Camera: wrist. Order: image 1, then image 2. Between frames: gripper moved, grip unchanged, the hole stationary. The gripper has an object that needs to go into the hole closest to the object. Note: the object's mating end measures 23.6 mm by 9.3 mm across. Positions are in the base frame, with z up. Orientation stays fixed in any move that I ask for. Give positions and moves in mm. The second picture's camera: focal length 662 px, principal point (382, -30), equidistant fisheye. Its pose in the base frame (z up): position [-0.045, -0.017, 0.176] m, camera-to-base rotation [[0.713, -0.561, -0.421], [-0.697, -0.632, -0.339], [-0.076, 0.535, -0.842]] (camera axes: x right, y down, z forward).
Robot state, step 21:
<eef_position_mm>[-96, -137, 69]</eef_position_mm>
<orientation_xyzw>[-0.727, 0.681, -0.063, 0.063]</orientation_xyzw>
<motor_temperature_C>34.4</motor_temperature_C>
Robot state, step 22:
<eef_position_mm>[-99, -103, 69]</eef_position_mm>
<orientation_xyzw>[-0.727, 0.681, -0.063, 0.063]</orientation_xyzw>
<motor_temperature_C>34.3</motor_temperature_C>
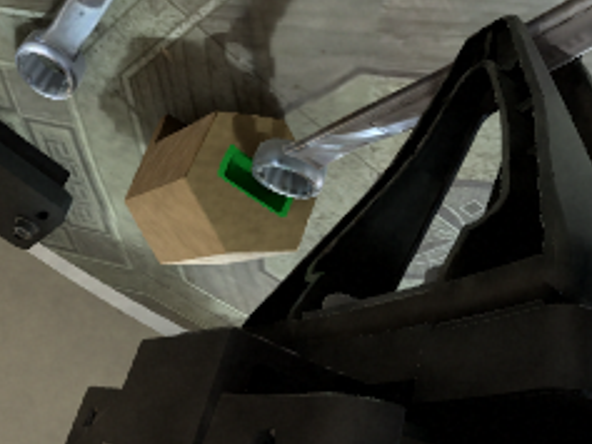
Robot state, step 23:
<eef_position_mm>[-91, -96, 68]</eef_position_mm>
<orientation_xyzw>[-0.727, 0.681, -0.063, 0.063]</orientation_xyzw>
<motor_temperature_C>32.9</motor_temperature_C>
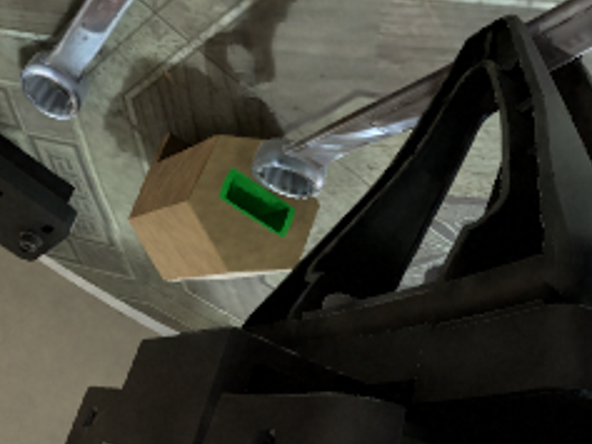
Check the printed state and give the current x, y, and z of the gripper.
[-91, -96, 68]
